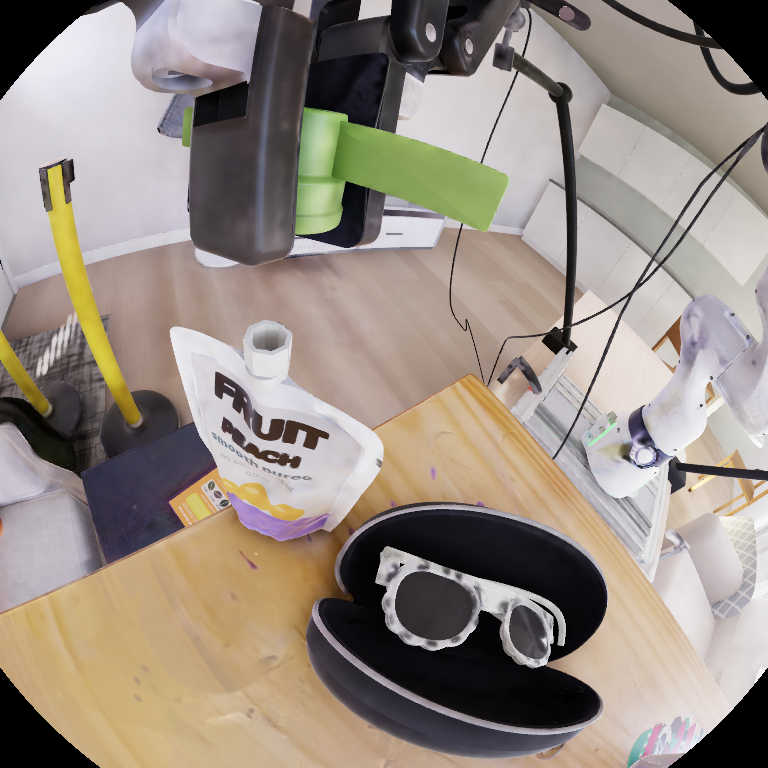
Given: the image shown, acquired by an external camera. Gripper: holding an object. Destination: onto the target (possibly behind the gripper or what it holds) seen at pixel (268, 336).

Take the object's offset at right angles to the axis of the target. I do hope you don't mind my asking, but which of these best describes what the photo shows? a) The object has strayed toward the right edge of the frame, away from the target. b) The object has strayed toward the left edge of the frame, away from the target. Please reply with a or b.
a
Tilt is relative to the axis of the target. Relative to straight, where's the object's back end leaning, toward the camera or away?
It's leaning away from the camera.
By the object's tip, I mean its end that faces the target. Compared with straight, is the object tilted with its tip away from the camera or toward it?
It's tilted with its tip toward the camera.
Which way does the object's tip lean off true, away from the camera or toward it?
Toward
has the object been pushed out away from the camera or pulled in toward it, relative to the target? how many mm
pulled in toward the camera, 3 mm
